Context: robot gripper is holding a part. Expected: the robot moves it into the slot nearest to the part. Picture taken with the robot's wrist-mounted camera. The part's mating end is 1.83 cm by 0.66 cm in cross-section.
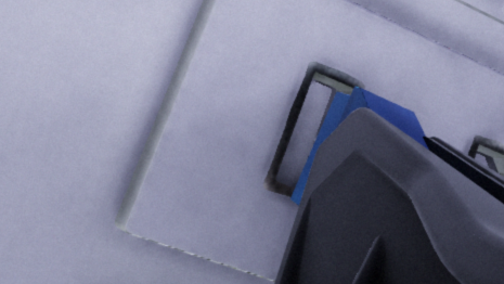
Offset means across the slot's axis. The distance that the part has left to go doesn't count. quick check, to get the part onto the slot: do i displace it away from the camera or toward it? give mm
away from the camera, 3.4 mm

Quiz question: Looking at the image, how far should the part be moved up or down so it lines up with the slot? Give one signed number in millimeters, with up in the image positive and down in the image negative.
+2.8 mm

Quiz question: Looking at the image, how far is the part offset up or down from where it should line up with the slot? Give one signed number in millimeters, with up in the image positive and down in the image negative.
-2.8 mm

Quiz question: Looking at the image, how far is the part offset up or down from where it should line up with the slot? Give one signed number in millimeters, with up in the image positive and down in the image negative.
-2.8 mm

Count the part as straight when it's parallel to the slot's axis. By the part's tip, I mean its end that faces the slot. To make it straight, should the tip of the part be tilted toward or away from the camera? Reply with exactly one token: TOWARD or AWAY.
TOWARD

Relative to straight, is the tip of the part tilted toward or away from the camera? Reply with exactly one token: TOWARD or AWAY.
AWAY

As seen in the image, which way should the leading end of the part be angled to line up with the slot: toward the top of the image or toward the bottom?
bottom

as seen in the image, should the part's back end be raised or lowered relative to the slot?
it should be raised.

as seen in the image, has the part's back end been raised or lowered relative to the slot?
it's been lowered.
